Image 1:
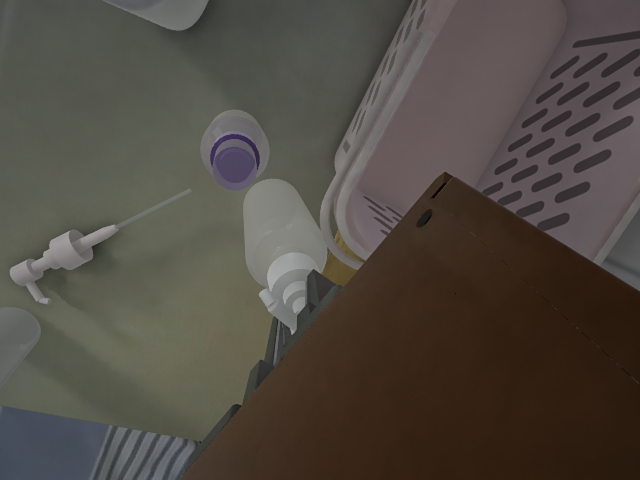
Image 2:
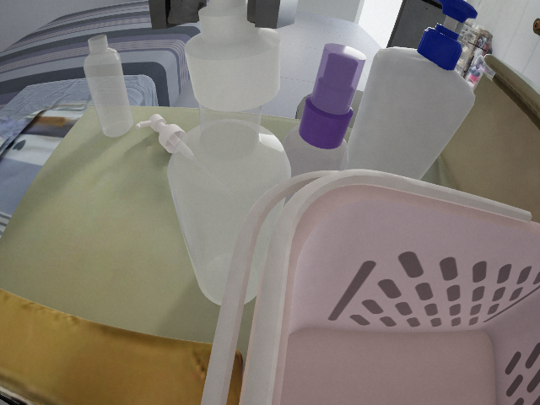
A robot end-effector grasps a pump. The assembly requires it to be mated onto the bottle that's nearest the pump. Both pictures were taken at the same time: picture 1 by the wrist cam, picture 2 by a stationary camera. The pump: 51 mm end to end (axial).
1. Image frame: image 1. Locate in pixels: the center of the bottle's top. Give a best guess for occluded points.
x=289, y=263
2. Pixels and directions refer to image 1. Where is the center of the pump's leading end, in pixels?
x=292, y=274
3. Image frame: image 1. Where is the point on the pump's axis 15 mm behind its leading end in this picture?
x=297, y=291
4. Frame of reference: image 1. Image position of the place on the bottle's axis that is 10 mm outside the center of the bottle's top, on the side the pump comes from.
x=291, y=271
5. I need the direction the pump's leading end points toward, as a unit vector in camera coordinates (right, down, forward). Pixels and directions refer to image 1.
[-0.20, -0.43, 0.88]
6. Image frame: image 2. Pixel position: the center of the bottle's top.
x=229, y=138
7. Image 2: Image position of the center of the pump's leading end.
x=236, y=87
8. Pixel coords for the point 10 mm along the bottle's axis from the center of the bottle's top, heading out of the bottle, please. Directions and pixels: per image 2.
x=230, y=112
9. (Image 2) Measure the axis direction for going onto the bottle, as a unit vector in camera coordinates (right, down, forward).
[-0.12, 0.61, 0.78]
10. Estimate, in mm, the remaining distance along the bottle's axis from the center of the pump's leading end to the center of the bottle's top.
18.4 mm
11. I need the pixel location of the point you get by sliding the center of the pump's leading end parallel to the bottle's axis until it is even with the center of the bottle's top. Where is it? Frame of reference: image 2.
x=234, y=136
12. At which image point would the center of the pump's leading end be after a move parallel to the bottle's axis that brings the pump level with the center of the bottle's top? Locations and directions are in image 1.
x=288, y=260
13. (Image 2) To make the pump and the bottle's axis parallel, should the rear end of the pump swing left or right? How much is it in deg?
6 degrees right
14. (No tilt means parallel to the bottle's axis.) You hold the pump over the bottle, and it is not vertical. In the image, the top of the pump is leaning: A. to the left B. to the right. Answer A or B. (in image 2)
A
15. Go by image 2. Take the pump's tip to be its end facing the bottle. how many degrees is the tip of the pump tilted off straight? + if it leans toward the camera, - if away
-3°
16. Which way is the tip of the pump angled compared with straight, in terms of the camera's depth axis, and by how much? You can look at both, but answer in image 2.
Away from the camera, 3°
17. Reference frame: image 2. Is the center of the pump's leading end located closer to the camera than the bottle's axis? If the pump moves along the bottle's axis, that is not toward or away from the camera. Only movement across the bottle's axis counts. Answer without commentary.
no
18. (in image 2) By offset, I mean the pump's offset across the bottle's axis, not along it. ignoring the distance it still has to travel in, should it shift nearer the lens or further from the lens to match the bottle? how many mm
nearer the lens, 1.0 mm
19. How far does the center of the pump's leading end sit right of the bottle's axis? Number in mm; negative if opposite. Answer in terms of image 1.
-0.1
